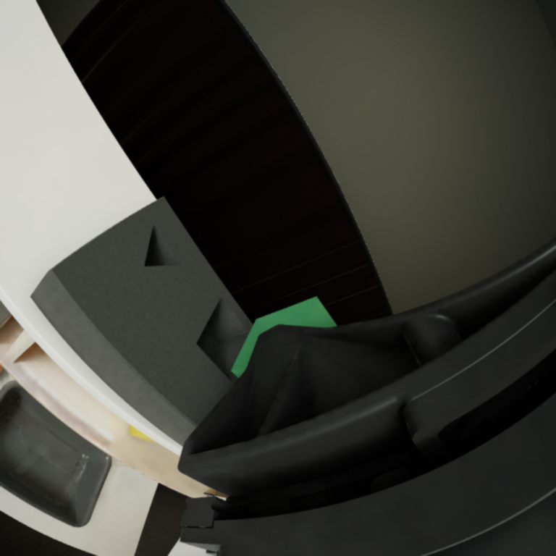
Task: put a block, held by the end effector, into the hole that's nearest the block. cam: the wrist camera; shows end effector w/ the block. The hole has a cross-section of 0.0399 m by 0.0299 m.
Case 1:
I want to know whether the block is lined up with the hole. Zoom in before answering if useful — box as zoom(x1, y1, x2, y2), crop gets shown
zoom(80, 220, 350, 490)
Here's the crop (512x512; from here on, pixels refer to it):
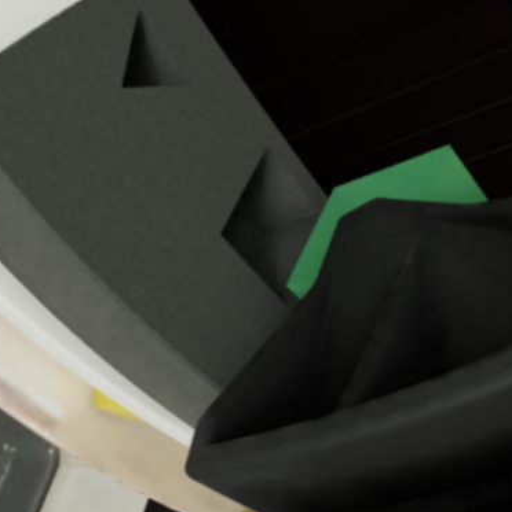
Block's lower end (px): [341, 264]
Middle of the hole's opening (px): [276, 222]
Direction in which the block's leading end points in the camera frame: [-0.78, 0.36, 0.52]
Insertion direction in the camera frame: [-0.86, 0.35, 0.37]
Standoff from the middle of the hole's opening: 17.0 mm
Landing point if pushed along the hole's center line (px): [293, 276]

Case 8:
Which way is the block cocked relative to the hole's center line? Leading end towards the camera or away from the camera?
Away

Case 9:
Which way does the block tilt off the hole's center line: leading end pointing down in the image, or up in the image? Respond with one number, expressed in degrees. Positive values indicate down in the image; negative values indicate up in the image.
0
